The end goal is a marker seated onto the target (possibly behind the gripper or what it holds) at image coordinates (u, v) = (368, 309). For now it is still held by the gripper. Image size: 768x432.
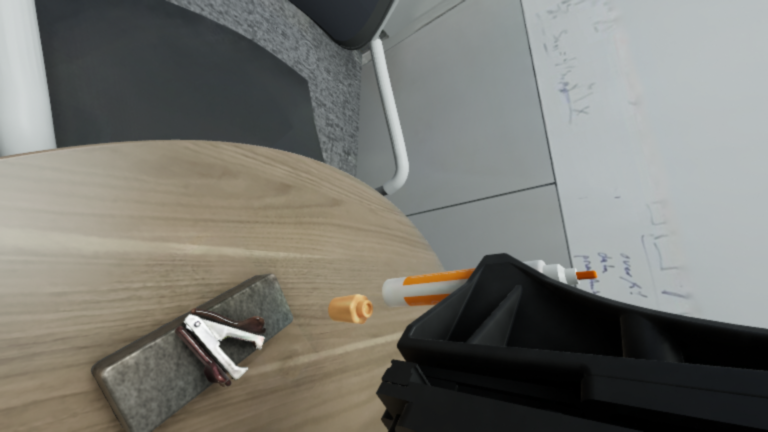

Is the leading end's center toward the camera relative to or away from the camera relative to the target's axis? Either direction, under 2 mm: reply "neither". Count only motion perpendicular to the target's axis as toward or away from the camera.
Away

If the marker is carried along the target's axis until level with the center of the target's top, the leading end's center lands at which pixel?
(376, 293)

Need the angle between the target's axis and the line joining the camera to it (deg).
49.4°

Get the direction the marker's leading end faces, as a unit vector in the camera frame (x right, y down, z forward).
[-0.76, 0.23, 0.61]

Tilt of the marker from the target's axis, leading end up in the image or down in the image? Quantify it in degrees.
Down, 1.8°

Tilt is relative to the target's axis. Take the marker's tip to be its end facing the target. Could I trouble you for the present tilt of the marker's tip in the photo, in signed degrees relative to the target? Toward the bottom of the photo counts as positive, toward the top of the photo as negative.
+1.8°

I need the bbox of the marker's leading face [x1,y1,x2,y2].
[381, 279, 398, 307]

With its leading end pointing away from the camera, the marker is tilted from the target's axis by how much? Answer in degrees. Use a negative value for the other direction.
2.8

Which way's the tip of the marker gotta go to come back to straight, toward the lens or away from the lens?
Toward

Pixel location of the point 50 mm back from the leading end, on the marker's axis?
(461, 286)

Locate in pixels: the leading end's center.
(390, 292)

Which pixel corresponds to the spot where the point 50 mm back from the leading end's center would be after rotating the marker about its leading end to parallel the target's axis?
(464, 289)
